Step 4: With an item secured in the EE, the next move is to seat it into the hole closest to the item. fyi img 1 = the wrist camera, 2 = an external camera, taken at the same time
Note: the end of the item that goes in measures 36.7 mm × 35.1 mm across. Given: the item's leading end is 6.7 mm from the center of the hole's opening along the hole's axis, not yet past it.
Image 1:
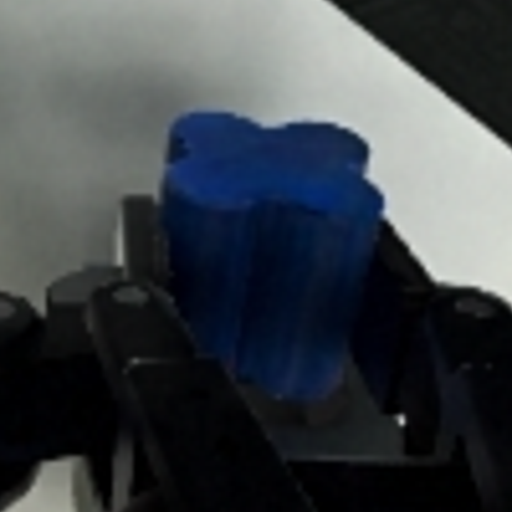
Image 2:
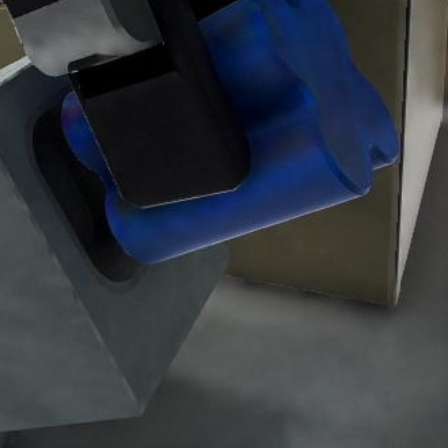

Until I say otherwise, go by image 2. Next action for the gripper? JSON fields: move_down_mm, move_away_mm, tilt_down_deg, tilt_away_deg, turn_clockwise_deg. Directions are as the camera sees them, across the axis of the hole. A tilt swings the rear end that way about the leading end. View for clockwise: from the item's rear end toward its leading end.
{"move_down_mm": 0.3, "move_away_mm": 0.0, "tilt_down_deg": 3, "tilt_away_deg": 1, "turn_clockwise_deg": -10}
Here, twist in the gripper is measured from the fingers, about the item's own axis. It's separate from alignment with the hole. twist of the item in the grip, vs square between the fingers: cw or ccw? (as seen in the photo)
cw
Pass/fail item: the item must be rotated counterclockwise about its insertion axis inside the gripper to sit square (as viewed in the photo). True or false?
True
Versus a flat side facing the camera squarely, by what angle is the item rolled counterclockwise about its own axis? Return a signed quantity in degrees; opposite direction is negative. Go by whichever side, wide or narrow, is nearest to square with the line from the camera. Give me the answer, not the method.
3
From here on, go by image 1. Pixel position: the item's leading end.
[240, 335]
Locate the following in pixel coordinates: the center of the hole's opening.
[236, 361]
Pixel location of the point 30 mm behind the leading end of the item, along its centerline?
[261, 205]
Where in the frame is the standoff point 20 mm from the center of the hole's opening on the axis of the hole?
[248, 277]
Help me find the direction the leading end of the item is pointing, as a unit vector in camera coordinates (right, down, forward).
[-0.04, 0.86, 0.50]
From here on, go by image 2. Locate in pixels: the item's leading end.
[134, 163]
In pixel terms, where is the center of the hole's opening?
[106, 175]
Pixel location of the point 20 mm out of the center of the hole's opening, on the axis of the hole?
[195, 143]
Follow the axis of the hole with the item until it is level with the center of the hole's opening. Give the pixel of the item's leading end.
[106, 173]
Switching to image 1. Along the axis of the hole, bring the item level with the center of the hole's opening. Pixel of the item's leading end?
[236, 362]
